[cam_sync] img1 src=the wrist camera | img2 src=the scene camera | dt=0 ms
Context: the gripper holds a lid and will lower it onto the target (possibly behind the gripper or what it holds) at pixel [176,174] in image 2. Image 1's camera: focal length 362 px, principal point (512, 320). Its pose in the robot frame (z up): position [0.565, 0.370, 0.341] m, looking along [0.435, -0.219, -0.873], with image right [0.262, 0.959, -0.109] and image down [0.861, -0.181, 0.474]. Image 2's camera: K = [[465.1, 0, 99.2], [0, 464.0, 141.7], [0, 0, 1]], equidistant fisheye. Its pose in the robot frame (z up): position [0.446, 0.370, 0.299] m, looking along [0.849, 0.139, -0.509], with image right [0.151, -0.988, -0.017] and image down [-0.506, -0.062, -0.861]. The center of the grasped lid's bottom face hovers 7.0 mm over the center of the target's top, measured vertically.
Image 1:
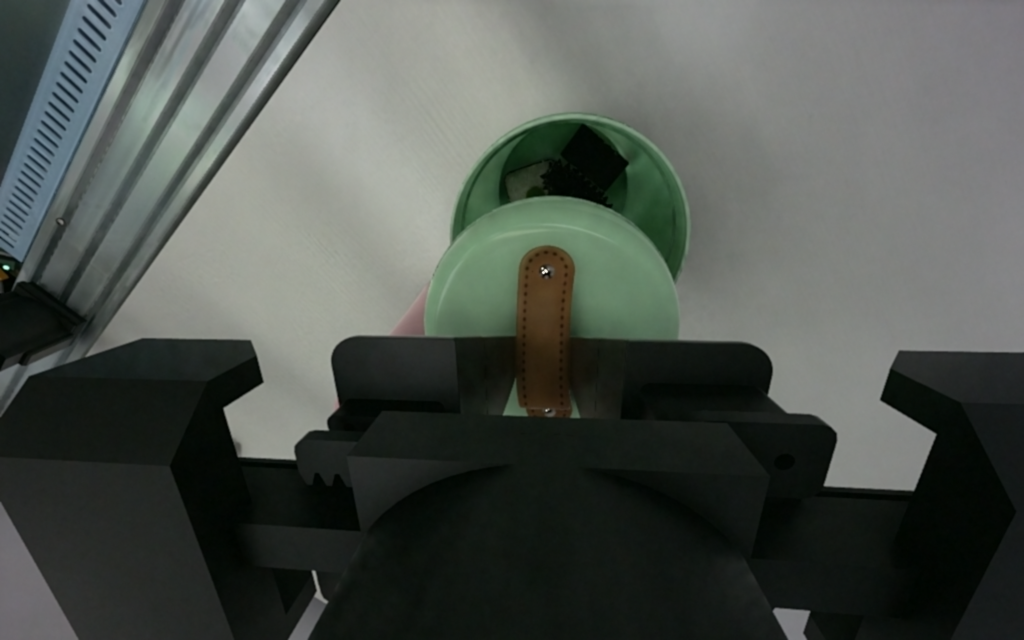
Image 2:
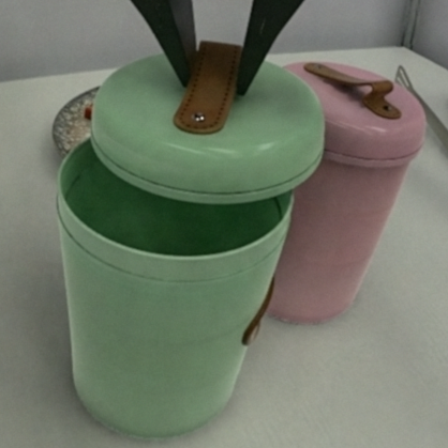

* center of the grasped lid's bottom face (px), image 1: (547, 322)
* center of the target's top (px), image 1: (565, 249)
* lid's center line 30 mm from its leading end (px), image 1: (548, 355)
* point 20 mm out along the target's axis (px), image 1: (566, 265)
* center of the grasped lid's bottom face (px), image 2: (207, 129)
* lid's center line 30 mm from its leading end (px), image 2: (211, 72)
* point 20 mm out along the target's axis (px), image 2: (179, 134)
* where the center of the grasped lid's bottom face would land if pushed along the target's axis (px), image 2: (206, 141)
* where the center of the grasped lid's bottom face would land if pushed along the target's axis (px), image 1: (548, 315)

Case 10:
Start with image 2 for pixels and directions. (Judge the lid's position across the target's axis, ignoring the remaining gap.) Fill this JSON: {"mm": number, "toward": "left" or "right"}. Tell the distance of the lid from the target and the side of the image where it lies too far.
{"mm": 12.1, "toward": "right"}

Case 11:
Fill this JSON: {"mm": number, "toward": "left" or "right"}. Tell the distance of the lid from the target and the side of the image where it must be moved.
{"mm": 12.1, "toward": "left"}

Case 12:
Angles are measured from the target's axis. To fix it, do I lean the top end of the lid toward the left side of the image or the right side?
Right side

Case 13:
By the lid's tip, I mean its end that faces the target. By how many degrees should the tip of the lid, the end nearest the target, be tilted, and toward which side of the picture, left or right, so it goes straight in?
2° to the left

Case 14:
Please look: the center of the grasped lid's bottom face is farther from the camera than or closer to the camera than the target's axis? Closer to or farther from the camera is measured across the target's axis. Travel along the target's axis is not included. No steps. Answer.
farther

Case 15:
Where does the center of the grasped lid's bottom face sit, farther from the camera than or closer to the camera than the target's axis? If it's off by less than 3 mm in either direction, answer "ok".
farther

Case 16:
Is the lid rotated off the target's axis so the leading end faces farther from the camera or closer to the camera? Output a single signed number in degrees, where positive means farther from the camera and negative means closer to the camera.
2

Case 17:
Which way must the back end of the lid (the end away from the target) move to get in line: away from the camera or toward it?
Away from the camera
